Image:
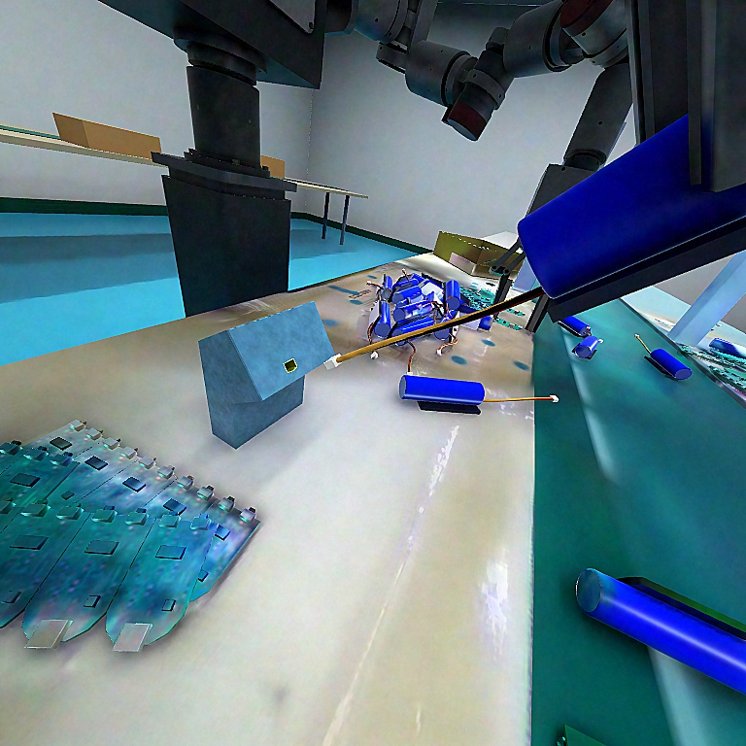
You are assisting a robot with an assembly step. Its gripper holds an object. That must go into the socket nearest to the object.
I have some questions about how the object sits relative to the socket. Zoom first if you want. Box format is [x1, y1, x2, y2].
[240, 320, 430, 510]
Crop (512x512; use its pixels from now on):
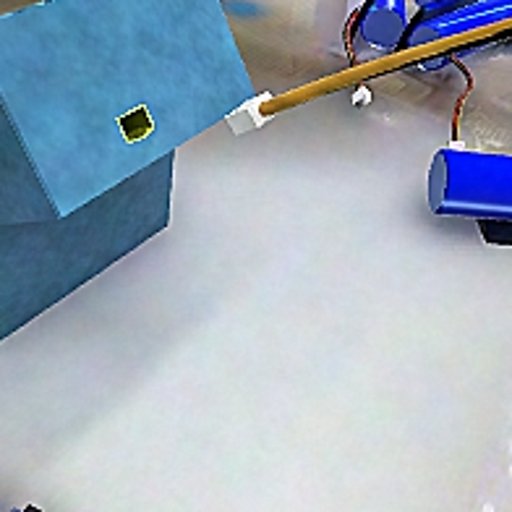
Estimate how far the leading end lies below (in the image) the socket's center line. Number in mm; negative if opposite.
2.2
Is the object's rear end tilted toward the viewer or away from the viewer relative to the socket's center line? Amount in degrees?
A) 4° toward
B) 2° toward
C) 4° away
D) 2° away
A
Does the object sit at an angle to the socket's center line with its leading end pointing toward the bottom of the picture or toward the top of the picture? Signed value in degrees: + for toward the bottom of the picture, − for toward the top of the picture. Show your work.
Leading end at (241, 119)
30 mm back along its center line: (384, 41)
If it were straight, that would be at (408, 90)
The difference has a component of 51.4 px toward the top of the picture
At about 7.89 px/mm, that's 51.4 / 7.89 = 6.5 mm
Its rear end leans asin(6.5 / 30) = 13° that way, so its leading end points toward the bottom of the picture
Final answer: 13
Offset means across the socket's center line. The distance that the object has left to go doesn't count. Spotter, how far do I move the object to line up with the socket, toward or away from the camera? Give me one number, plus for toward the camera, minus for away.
-7.9 mm
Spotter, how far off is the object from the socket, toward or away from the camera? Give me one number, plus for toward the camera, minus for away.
+7.9 mm
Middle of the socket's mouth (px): (136, 124)
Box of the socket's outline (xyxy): [118, 106, 152, 140]
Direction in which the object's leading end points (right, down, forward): [-0.70, 0.30, 0.65]
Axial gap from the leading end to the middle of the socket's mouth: 34.4 mm
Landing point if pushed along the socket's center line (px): (103, 143)
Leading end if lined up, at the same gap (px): (273, 98)
